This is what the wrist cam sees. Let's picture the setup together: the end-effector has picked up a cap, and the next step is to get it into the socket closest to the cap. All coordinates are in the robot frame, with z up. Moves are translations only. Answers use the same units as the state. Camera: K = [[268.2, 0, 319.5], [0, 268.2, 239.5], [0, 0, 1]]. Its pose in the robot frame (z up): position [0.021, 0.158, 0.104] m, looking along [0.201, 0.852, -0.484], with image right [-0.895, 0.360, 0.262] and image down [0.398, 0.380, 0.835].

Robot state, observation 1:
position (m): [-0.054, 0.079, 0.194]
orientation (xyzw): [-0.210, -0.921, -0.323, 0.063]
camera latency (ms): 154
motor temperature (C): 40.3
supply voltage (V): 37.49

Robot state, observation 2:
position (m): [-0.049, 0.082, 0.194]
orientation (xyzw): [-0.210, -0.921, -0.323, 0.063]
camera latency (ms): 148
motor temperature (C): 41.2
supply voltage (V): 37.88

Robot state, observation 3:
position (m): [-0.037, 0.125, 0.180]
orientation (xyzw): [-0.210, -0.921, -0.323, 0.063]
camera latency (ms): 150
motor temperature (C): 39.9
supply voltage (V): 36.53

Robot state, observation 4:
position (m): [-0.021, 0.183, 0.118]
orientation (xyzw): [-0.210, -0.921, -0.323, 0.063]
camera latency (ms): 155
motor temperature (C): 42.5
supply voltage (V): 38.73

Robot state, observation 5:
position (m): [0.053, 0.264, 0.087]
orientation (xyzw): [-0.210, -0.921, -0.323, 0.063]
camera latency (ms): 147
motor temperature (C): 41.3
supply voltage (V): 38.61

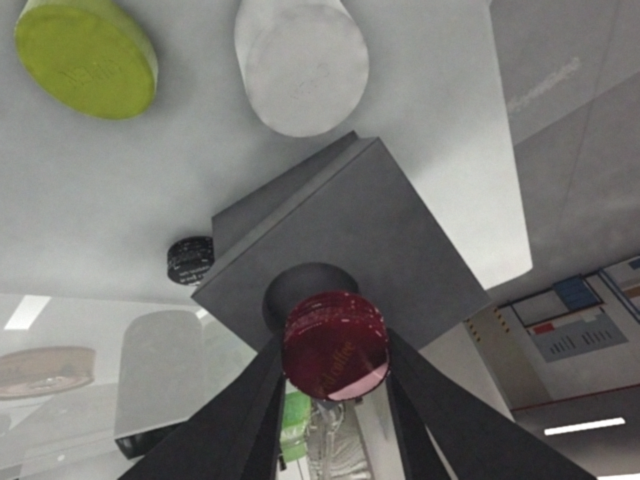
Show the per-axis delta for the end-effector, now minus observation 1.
[0.107, 0.185, -0.107]

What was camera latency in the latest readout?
147 ms

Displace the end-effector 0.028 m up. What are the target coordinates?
[0.053, 0.264, 0.115]
